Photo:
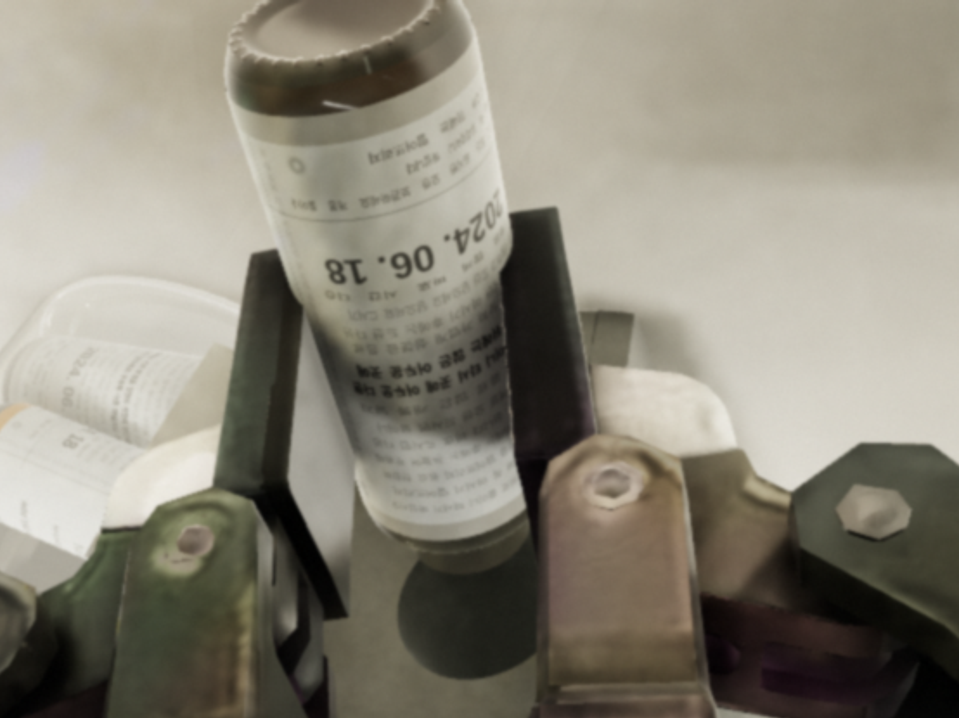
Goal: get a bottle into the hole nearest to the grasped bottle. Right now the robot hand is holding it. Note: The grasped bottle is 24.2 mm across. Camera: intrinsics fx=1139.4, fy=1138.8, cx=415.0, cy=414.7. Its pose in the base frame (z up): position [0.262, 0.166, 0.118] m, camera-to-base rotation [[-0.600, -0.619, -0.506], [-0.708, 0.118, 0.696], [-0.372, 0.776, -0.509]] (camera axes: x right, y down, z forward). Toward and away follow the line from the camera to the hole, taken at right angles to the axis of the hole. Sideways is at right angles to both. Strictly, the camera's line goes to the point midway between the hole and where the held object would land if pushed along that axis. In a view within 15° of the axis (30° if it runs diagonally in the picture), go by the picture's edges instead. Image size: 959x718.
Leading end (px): [469, 526]
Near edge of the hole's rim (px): [525, 660]
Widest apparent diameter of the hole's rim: 187 px
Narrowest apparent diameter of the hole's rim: 148 px
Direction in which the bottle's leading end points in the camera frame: [0.20, 0.74, 0.65]
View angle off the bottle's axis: 44°
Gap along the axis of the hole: 11.9 mm
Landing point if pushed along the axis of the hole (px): [500, 575]

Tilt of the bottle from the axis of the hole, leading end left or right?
Left

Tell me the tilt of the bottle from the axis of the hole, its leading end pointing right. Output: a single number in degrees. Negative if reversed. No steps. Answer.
-13

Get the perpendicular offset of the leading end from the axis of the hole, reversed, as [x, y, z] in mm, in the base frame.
[0.4, 1.5, 3.3]

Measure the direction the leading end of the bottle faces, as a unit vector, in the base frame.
[-0.90, 0.39, 0.17]

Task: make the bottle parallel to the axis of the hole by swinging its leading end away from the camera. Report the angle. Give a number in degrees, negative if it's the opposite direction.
0

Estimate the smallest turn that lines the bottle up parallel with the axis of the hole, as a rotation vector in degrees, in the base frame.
[-3, -9, 8]

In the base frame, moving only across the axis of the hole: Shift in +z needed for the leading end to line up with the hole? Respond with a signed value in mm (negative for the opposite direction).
3.3

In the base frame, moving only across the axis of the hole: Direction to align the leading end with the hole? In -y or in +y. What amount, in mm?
+y, 1.5 mm

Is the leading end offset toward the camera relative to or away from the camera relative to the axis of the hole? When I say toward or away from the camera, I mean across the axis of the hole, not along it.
Away
